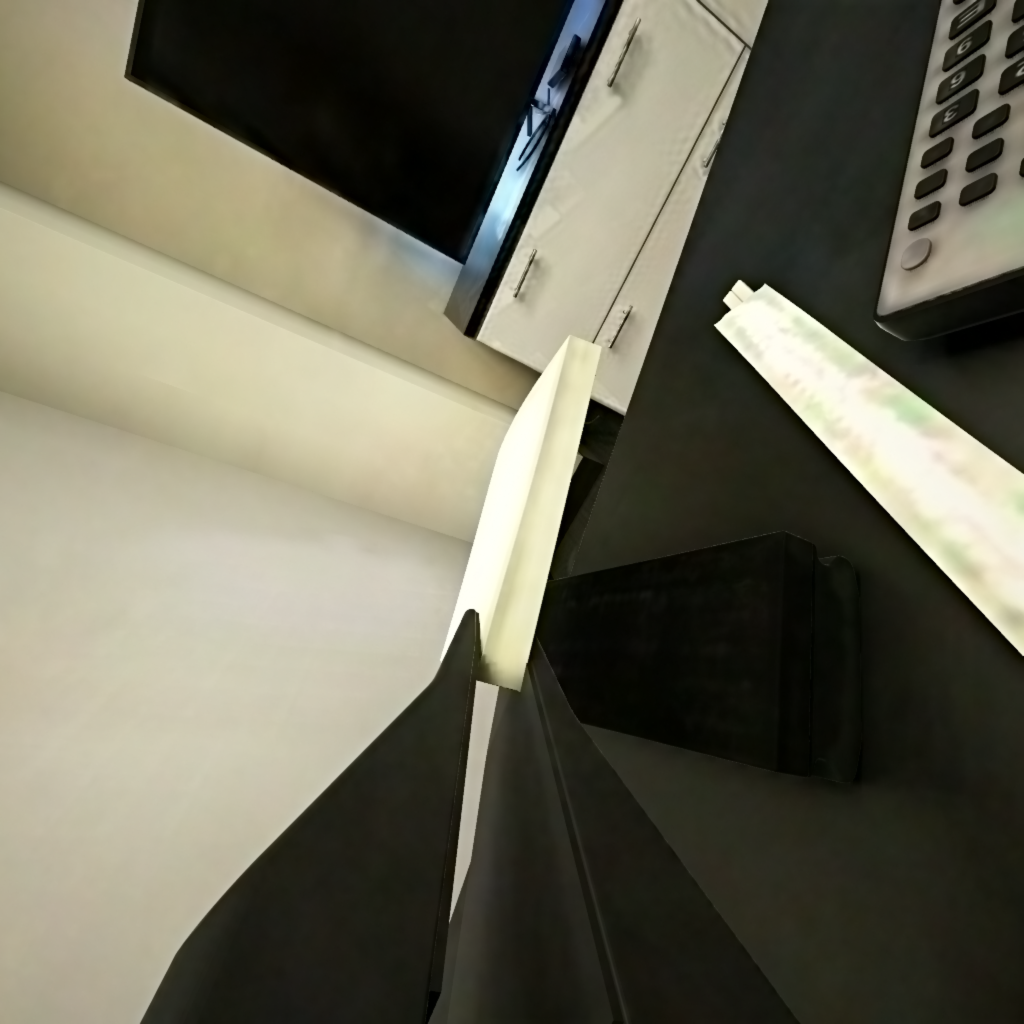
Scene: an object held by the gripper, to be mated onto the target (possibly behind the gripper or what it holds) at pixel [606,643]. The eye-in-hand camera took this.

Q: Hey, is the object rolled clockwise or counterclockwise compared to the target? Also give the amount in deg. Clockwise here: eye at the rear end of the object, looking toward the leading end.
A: Clockwise, 3°
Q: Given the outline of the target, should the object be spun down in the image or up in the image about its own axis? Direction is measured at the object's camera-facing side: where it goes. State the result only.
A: Up
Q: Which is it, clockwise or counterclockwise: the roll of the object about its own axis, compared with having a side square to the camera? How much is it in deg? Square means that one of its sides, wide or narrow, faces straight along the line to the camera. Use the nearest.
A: Counterclockwise, 14°
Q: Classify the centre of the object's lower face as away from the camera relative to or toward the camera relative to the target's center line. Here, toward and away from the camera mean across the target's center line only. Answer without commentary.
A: Toward
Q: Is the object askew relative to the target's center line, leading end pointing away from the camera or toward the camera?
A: Toward
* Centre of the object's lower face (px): [522, 536]
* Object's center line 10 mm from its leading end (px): [488, 526]
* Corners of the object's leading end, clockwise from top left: [604, 347], [522, 693], [465, 667], [522, 459]
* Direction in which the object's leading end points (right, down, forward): [0.94, 0.30, 0.15]
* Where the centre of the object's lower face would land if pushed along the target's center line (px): [648, 578]
